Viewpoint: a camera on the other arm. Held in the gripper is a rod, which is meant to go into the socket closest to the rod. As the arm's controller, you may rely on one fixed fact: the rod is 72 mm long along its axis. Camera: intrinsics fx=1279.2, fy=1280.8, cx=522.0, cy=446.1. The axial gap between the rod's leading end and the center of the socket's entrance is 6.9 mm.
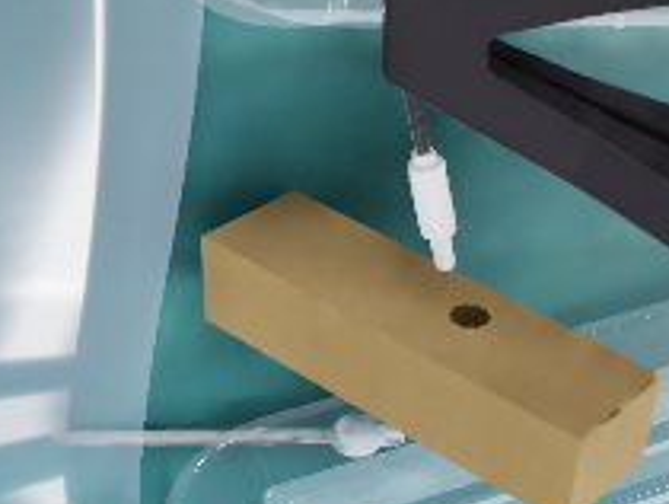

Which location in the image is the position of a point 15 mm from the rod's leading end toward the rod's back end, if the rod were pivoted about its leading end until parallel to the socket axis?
[452, 185]
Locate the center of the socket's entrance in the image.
[469, 316]
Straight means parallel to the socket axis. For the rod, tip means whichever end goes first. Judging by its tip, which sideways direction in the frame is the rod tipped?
Right
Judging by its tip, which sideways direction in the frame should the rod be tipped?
Left
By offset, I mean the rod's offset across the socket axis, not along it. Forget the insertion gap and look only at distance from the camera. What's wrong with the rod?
Too far from the camera.
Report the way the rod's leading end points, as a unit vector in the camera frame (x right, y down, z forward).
[0.13, 0.76, 0.64]
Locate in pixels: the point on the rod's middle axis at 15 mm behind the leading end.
[429, 185]
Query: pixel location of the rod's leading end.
[445, 266]
